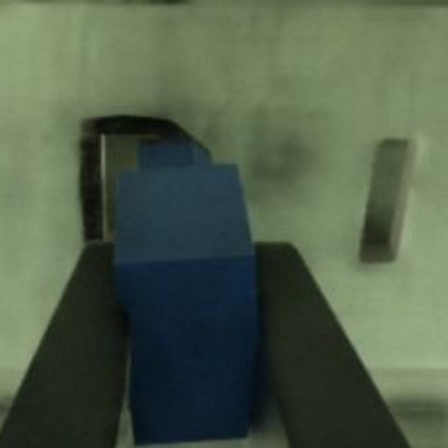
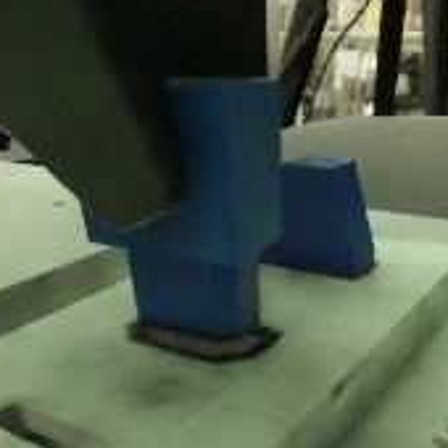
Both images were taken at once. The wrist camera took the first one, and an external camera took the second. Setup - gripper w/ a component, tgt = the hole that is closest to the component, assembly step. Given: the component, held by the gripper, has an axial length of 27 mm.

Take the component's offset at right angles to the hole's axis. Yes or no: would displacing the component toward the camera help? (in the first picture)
No
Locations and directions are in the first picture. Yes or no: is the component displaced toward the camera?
Yes
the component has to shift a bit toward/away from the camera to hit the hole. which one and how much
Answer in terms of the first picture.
away, 3 mm
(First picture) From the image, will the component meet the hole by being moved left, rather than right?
Yes
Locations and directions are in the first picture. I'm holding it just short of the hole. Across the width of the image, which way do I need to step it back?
To the left.
